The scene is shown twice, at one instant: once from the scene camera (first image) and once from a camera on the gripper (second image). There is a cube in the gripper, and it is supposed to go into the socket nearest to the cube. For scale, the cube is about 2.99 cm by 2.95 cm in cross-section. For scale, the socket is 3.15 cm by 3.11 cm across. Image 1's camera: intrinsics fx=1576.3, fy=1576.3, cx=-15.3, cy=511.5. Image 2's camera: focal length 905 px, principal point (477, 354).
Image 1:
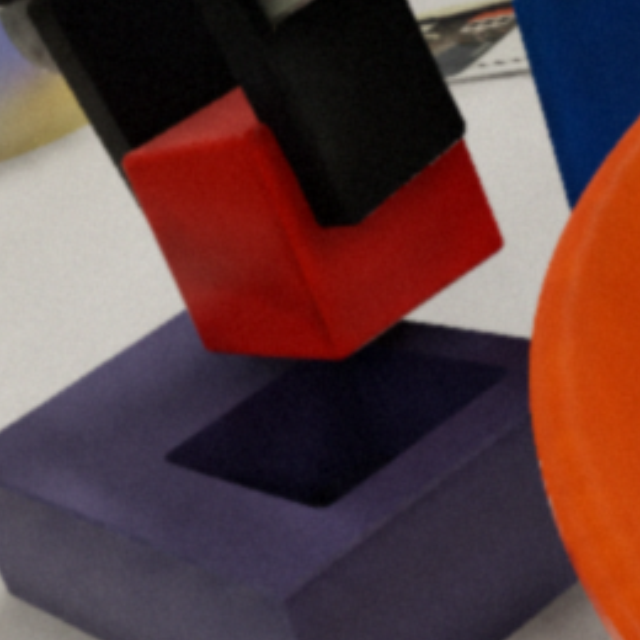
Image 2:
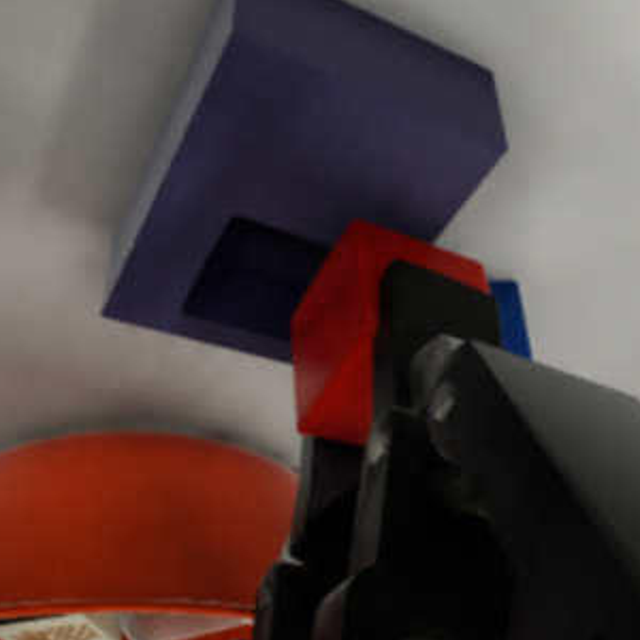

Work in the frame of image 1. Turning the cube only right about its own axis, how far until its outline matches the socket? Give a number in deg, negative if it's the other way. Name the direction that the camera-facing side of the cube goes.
1
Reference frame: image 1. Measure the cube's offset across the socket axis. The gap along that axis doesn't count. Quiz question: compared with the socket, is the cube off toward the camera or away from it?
Away from it
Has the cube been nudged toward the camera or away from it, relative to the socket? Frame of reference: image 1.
Away from it
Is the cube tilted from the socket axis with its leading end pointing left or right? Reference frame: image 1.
right
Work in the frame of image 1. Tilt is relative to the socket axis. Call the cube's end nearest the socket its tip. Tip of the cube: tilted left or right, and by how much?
Right by 4°
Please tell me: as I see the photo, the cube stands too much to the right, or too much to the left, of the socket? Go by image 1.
Too much to the right
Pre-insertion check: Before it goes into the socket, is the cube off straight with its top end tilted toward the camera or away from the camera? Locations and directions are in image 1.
Its top end is tilted 5° away from the camera.
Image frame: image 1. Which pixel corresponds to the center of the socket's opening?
(328, 416)
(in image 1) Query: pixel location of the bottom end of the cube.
(350, 304)
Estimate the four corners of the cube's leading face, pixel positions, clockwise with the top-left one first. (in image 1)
(203, 356), (358, 252), (511, 247), (341, 365)
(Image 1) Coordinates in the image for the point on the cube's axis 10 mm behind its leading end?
(322, 235)
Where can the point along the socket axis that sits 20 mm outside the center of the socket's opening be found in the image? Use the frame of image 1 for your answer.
(277, 270)
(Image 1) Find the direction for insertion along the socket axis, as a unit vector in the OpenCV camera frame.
[0.39, 0.82, 0.42]
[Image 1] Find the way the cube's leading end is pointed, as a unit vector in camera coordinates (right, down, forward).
[0.44, 0.84, 0.33]
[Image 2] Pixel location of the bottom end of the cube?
(385, 290)
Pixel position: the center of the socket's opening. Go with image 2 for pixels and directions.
(278, 288)
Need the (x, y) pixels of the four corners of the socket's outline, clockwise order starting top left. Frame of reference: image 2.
(231, 213), (382, 262), (316, 349), (177, 312)
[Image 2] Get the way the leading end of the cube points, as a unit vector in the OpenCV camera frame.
[-0.17, -0.74, 0.66]
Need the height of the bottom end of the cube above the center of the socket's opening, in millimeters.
4.3 mm
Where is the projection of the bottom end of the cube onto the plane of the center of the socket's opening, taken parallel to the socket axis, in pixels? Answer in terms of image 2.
(384, 274)
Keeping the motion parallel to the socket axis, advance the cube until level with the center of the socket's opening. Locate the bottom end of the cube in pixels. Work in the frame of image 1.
(360, 332)
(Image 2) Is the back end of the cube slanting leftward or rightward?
It slants rightward.
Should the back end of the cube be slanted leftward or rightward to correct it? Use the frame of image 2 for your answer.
It should be slanted leftward.
